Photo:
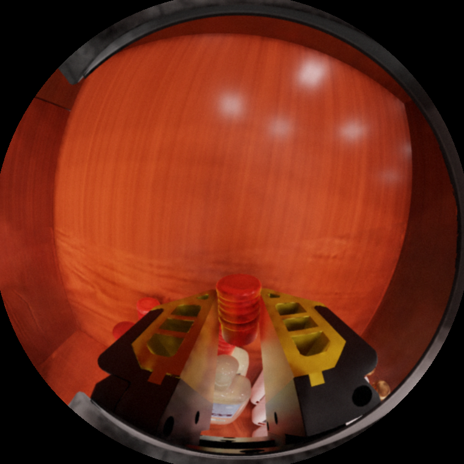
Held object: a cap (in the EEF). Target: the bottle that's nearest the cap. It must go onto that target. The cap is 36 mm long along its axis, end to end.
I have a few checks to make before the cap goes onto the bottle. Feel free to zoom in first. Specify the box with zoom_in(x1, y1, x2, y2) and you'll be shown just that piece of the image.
zoom_in(160, 270, 290, 400)
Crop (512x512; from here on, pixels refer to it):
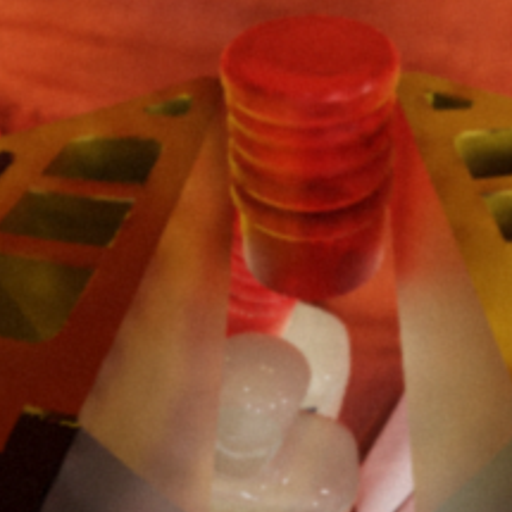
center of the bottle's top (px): (259, 370)
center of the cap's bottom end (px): (313, 253)
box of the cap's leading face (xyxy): [245, 209, 382, 302]
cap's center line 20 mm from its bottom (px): (312, 153)
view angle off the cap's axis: 44 degrees
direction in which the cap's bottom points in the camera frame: [0.04, 0.98, 0.18]
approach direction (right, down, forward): [-0.17, 0.97, 0.20]
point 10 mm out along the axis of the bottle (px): (268, 341)
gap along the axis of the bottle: 32 mm
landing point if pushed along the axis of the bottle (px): (279, 361)

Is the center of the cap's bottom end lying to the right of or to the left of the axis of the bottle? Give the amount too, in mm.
3 mm right

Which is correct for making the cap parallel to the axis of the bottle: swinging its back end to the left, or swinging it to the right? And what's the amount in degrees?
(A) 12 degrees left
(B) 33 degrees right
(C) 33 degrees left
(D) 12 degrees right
D

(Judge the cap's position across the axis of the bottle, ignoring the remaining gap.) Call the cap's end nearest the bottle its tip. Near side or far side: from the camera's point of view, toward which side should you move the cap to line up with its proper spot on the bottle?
Near side
